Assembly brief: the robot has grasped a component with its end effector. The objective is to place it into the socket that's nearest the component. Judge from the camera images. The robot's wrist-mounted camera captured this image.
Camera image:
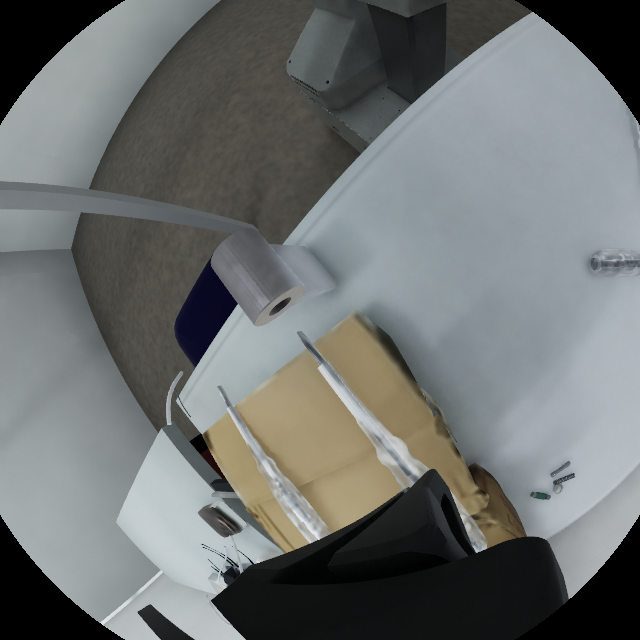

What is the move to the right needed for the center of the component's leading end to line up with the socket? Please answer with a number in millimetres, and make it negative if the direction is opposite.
0.5
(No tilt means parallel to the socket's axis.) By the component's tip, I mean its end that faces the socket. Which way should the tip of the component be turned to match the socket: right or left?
Left
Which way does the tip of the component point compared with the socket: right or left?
Right
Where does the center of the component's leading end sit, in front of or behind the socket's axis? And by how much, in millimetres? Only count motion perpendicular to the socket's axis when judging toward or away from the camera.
0.1 mm in front
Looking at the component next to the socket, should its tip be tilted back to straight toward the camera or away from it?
Its tip should be tilted back toward the camera.
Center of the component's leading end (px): (299, 331)
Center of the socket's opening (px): (280, 306)
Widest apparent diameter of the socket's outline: 28 px
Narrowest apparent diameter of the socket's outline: 7 px
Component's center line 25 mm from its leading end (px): (335, 379)
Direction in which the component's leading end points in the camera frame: [-0.60, -0.77, 0.23]
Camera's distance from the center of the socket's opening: 11.1 cm
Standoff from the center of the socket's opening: 13.6 mm
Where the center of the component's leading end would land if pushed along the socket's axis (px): (279, 307)
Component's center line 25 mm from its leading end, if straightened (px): (337, 377)
